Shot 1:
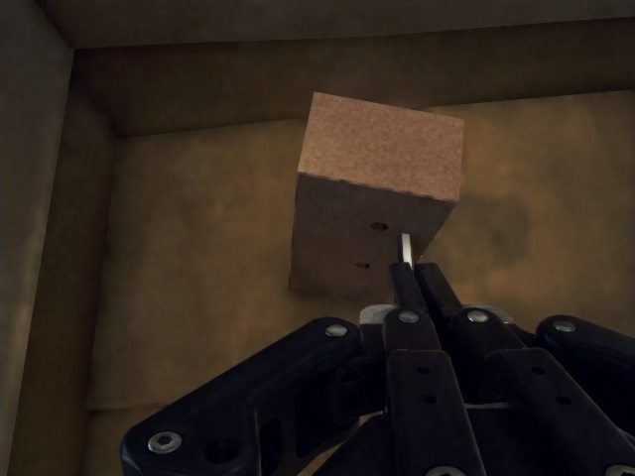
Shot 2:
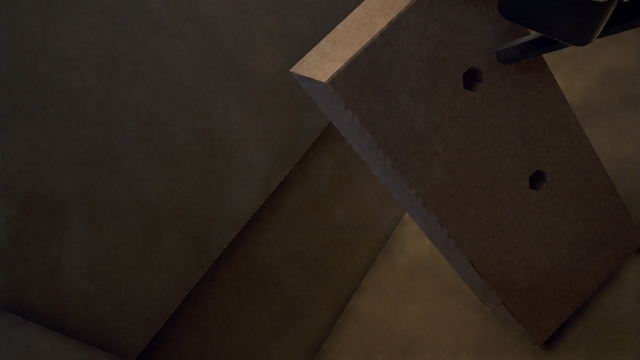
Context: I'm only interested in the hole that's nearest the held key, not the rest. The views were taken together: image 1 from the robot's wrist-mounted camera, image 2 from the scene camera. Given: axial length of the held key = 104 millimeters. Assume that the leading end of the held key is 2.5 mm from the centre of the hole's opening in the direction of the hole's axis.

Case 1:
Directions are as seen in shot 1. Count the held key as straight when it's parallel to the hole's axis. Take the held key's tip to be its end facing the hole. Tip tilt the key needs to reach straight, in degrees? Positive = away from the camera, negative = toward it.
-12°
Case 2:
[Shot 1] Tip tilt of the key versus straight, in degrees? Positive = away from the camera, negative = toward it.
+12°
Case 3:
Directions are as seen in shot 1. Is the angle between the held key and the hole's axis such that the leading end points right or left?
Left
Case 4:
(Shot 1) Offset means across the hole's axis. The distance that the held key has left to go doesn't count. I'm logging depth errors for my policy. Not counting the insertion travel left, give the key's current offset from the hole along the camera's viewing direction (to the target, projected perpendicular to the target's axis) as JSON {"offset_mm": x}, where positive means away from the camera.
{"offset_mm": 1.0}
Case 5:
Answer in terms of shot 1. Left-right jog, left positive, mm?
9.4 mm
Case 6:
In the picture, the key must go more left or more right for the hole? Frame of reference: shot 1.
More left
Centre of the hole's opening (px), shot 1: [379, 226]
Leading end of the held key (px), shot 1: [404, 237]
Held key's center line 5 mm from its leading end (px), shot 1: [404, 248]
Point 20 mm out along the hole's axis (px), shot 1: [372, 277]
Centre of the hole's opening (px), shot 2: [472, 79]
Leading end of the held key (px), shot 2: [503, 54]
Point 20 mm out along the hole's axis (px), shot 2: [523, 87]
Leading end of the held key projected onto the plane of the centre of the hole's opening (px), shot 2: [497, 54]
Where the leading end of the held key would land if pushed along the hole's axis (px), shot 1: [404, 230]
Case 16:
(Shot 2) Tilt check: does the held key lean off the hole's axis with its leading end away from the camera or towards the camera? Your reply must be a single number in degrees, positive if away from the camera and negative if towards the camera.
6
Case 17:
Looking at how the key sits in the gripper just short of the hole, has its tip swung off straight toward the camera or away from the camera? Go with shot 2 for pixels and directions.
Its tip has swung 6° away from the camera.
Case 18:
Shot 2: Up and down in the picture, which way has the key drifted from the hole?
Up
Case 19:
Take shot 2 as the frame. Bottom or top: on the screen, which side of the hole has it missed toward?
top
